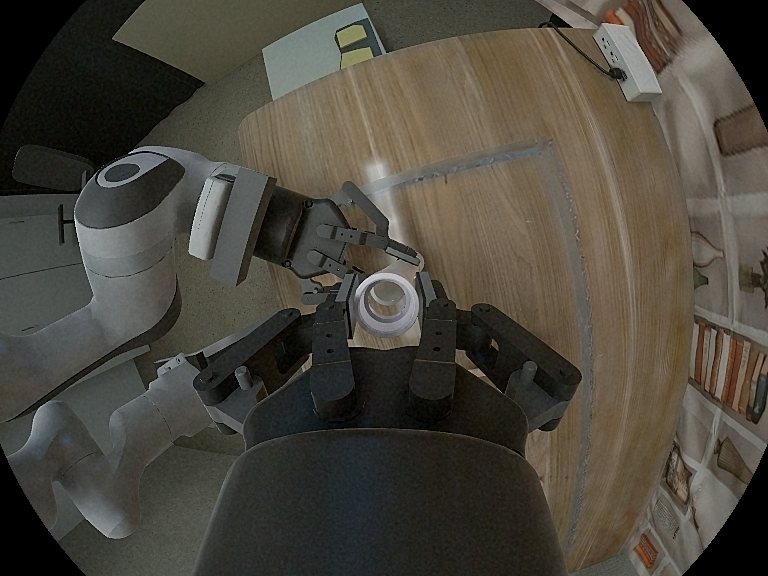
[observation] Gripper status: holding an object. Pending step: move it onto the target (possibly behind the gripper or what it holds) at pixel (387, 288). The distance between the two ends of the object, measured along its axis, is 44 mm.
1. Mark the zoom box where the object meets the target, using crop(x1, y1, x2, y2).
crop(350, 260, 450, 360)
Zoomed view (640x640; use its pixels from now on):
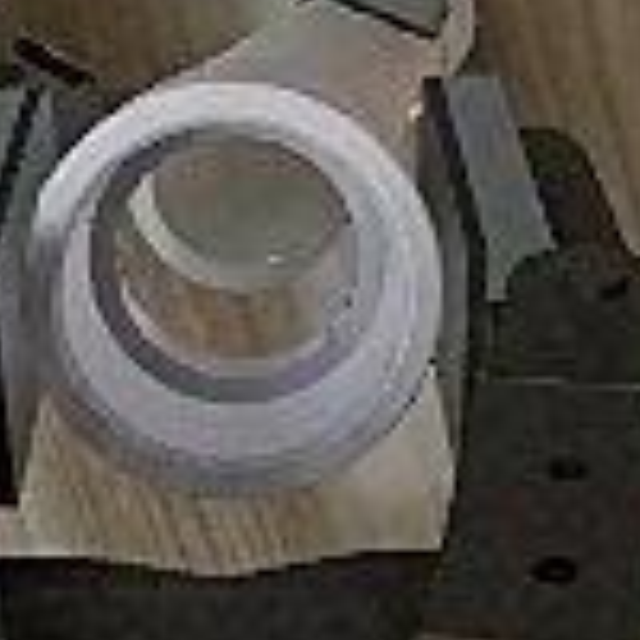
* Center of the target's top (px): (237, 180)
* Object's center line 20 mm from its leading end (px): (238, 253)
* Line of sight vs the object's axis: 7 degrees
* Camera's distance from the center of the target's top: 21.2 cm
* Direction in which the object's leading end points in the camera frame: [0.04, -0.10, 0.99]
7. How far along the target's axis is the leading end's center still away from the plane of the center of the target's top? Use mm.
Hard to tell from nearly end-on: about 17 to 39 mm. A look from the side would settle it.
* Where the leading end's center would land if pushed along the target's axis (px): (281, 183)
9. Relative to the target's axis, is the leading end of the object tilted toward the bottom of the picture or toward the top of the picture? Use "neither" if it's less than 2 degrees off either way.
Down
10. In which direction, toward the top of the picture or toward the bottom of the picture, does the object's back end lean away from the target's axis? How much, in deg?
Up, 5 degrees
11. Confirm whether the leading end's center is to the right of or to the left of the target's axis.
Right
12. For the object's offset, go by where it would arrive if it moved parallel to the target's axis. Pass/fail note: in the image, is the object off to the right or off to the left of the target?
Off to the right
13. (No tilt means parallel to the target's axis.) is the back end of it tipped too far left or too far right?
right
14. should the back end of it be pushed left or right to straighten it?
left
